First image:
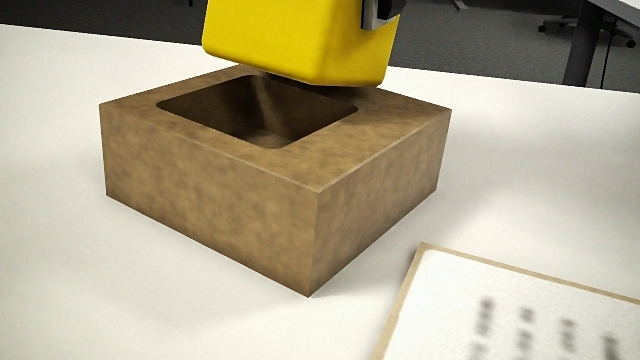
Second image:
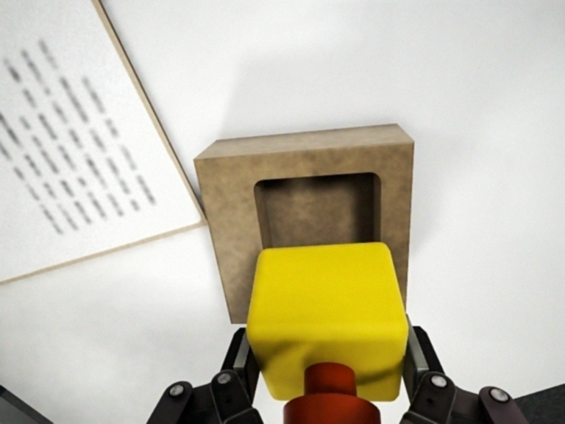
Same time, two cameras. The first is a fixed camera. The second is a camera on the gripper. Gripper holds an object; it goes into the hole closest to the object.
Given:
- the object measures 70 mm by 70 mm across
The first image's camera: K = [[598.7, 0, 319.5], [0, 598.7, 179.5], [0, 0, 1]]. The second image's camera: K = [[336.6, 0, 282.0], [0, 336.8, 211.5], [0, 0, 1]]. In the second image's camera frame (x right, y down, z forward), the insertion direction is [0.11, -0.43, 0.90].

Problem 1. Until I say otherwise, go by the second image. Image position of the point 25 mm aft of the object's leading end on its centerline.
(327, 318)
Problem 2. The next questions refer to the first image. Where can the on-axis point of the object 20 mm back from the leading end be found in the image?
(302, 31)
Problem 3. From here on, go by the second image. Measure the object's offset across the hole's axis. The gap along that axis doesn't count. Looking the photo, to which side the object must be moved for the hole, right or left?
Left
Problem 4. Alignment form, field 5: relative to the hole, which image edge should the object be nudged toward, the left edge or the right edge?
Left edge
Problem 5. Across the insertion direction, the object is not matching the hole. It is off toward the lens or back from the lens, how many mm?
Back from the lens, 28 mm.
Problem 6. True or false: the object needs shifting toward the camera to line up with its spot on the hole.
True
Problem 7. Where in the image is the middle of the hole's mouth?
(319, 232)
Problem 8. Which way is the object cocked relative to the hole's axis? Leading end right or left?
left
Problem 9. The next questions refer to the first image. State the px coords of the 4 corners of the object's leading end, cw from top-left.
(200, 53), (278, 61), (379, 89), (314, 86)
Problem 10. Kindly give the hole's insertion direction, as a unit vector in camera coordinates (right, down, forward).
[-0.09, 0.89, 0.46]
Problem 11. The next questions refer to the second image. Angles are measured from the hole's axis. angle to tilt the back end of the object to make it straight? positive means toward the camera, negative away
+14°
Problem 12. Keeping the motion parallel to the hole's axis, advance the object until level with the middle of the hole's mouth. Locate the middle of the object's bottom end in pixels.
(325, 272)
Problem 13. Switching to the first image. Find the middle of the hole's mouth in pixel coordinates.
(260, 106)
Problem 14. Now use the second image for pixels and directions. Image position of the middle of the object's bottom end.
(325, 282)
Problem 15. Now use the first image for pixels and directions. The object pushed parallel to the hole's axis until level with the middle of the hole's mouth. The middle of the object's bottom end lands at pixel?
(292, 91)
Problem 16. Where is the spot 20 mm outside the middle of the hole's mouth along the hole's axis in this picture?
(262, 65)
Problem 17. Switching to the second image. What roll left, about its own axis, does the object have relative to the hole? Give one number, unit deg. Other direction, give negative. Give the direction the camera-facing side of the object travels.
+1
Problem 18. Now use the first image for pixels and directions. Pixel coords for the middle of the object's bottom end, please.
(294, 72)
